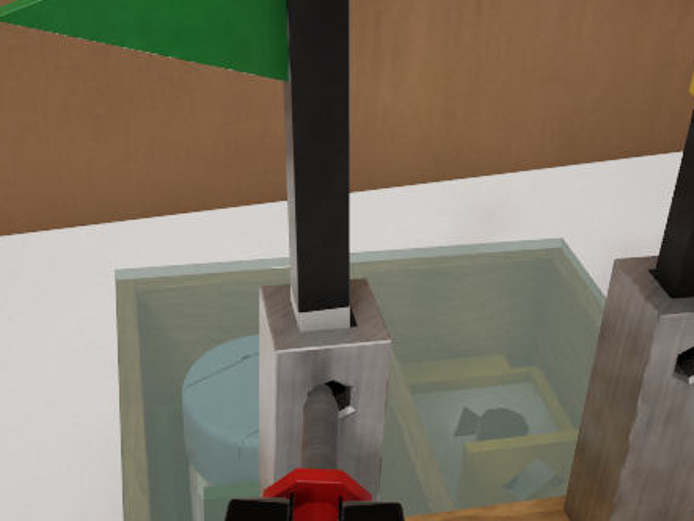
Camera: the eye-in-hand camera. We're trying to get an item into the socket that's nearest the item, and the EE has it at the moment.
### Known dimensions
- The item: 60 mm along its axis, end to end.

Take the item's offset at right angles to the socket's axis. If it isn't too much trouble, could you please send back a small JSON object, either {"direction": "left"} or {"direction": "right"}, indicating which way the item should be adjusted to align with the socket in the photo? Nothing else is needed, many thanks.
{"direction": "right"}

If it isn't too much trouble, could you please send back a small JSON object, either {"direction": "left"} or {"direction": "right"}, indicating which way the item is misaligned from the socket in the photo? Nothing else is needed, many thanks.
{"direction": "left"}

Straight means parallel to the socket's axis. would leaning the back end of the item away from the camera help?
yes

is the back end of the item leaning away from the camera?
no

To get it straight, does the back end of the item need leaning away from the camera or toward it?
Away from the camera

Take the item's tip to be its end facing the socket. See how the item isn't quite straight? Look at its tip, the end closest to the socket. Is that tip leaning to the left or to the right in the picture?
Right

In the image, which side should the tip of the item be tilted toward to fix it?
Left

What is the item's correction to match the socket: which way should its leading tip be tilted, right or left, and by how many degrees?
Left, 12 degrees

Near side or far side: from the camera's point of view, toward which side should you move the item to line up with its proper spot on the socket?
Far side

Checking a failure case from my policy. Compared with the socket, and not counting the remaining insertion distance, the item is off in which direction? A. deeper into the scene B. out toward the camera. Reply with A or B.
B

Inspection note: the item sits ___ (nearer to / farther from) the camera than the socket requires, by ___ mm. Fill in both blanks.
Nearer to, 3.7 mm
